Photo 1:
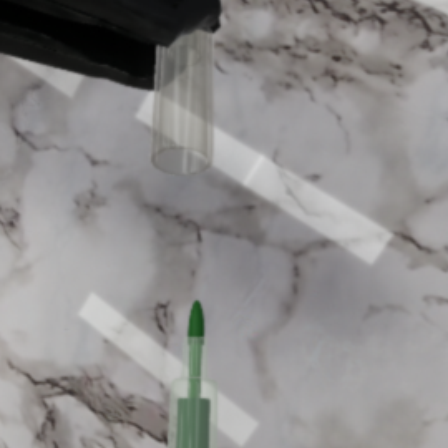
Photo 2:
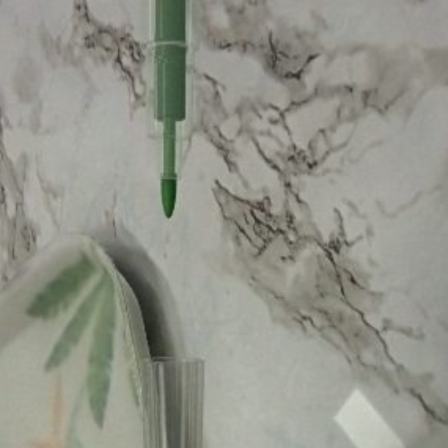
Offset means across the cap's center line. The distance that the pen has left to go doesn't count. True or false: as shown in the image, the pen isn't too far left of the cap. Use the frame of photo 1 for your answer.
True
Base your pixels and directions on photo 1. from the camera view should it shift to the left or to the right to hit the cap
to the left
